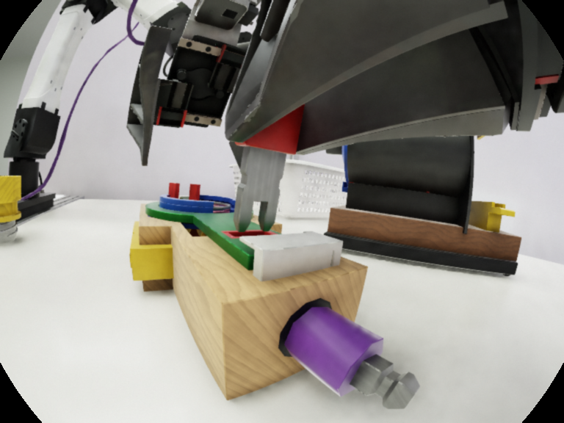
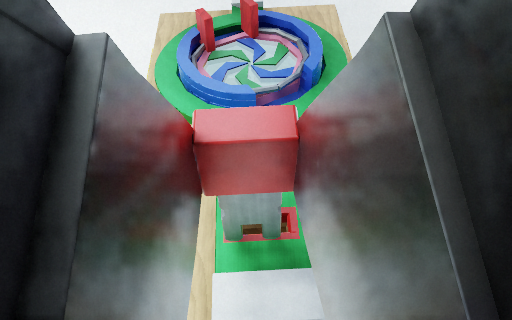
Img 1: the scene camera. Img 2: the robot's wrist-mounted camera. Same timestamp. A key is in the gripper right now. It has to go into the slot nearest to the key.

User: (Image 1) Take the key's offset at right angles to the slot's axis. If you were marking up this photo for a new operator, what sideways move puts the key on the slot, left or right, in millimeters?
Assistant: Left, 0.7 mm
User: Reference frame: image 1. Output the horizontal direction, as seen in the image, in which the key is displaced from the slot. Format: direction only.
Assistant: right
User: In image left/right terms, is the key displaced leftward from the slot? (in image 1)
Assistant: No
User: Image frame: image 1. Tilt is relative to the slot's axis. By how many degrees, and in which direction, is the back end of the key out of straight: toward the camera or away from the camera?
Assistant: 6°, toward the camera
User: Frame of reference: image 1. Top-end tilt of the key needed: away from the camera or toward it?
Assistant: The top end needs tilting 6° away from the camera.
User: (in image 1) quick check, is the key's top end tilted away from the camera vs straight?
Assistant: no
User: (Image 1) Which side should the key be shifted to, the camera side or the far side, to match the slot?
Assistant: The far side, 6.5 mm.
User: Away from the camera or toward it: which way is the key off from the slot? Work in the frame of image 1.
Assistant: toward
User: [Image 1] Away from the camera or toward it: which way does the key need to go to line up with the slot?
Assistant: away
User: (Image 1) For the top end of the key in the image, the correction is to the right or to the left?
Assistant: left
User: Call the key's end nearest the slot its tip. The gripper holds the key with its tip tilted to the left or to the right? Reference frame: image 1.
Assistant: The tip is tilted to the left.
